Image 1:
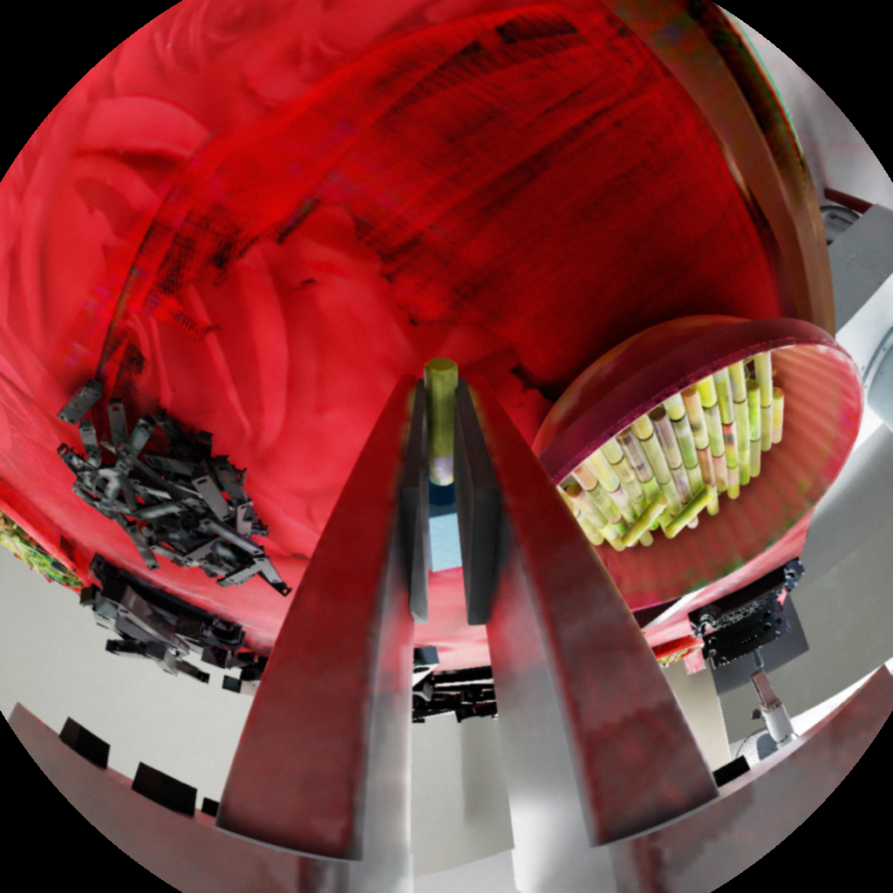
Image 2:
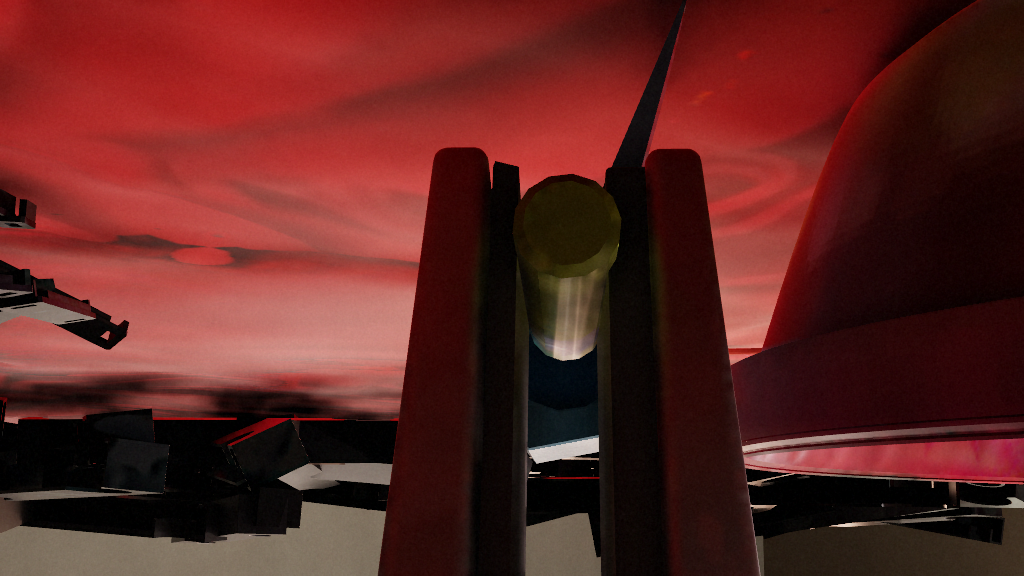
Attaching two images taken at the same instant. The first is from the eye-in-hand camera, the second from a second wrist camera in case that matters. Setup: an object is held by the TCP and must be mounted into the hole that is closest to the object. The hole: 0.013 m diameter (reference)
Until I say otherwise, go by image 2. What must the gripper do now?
It's lined up and straight, so push it straight in.
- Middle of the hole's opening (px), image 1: (441, 488)
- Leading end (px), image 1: (442, 477)
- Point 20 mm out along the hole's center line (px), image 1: (441, 437)
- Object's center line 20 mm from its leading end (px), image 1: (441, 423)
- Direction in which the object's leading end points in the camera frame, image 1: [0.00, 0.74, 0.68]
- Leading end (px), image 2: (566, 324)
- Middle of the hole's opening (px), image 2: (564, 346)
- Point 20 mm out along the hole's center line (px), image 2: (564, 313)
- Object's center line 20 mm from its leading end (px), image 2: (566, 279)
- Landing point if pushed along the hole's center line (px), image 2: (566, 328)
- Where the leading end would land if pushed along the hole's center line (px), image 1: (442, 483)
